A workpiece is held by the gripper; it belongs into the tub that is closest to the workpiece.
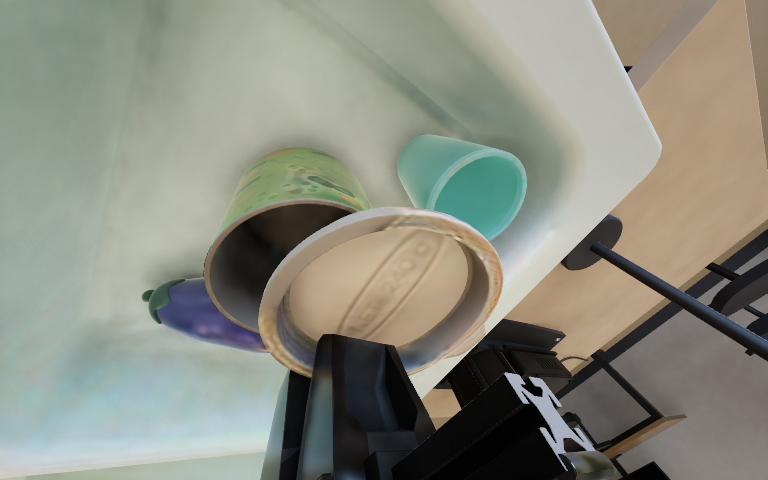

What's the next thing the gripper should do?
Swing the workpiece's rear end 5 degrees right, pivoting on its leading end. Move the workpiece 21.5 mm left and 4.9 mm farther from the camera. Then guide it straight in.
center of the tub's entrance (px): (309, 280)
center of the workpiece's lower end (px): (382, 293)
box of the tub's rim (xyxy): [210, 203, 389, 335]
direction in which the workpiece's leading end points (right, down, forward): [-0.19, -0.56, 0.80]
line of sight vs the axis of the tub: 42 degrees
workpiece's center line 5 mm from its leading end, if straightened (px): (387, 306)
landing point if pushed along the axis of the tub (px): (368, 255)
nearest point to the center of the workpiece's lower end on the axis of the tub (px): (313, 323)
